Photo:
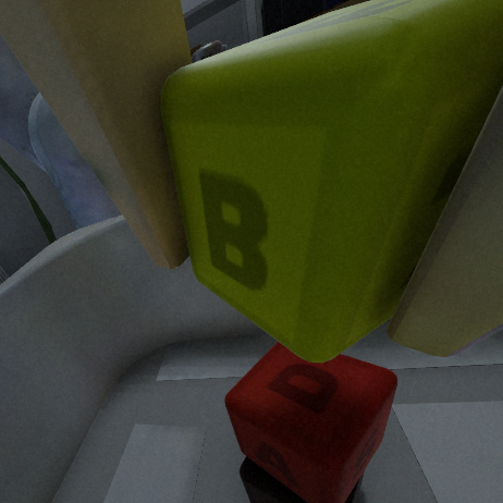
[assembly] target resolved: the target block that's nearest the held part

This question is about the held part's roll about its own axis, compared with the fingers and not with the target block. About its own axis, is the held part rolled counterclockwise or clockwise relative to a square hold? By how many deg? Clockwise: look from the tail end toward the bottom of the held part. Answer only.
17° clockwise

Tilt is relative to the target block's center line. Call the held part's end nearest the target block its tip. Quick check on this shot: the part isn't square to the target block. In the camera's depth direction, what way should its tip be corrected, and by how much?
Toward the camera, 7°

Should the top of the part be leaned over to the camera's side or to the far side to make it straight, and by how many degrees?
To the far side, 7 degrees.

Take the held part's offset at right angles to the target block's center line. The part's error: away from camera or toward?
Toward the camera.

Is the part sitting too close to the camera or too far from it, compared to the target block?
Too close

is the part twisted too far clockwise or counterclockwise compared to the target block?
clockwise

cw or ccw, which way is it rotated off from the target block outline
cw

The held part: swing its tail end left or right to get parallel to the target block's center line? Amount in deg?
8° left

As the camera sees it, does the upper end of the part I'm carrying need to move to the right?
No

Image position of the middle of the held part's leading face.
(306, 278)

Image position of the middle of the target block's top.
(303, 383)

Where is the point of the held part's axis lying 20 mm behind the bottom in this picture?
(325, 165)

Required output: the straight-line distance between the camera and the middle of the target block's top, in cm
8.4 cm

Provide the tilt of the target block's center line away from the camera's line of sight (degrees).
40

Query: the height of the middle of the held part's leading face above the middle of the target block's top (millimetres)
33.3

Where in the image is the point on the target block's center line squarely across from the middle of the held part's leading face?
(297, 277)

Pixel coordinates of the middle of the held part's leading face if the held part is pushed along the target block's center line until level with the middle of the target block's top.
(309, 385)

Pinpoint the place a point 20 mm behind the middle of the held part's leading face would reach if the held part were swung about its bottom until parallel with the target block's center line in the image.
(303, 165)

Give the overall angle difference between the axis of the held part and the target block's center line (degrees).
11
